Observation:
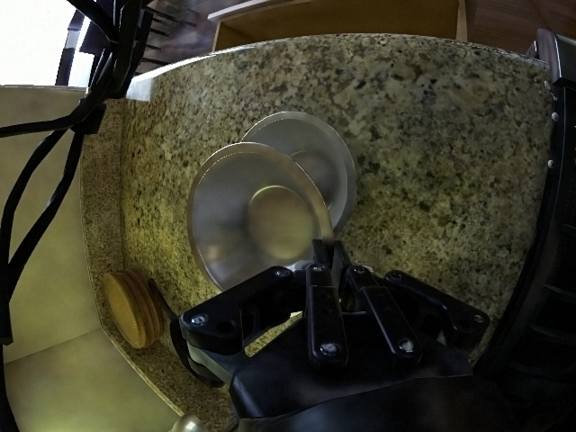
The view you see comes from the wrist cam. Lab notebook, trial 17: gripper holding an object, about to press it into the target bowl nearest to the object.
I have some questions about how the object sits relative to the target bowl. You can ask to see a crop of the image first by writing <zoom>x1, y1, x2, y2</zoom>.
<zoom>180, 70, 490, 380</zoom>
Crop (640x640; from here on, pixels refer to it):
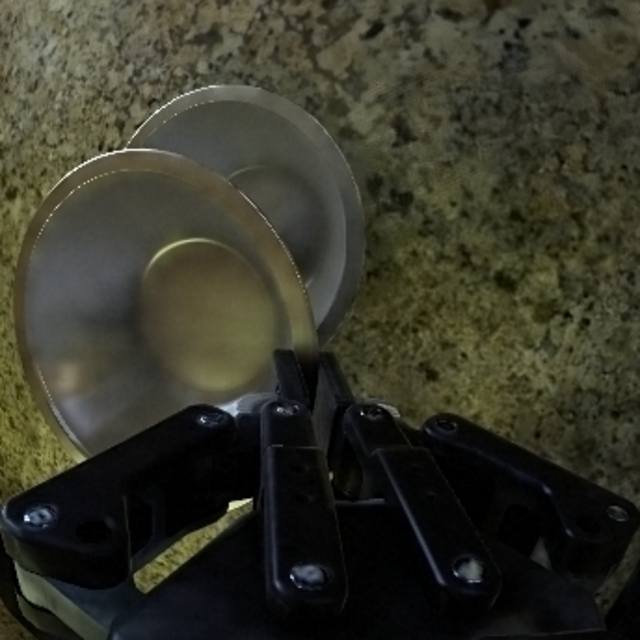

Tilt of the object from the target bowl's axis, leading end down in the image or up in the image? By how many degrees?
2° up

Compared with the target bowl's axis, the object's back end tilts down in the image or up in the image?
down
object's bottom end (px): [203, 319]
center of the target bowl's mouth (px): [214, 236]
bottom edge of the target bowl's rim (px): [241, 371]
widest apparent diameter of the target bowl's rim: 272 px
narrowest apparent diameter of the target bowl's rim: 233 px
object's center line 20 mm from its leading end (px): [177, 329]
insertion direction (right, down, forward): [0.51, -0.15, 0.85]
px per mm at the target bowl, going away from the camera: 1.9
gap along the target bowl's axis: 16.8 mm
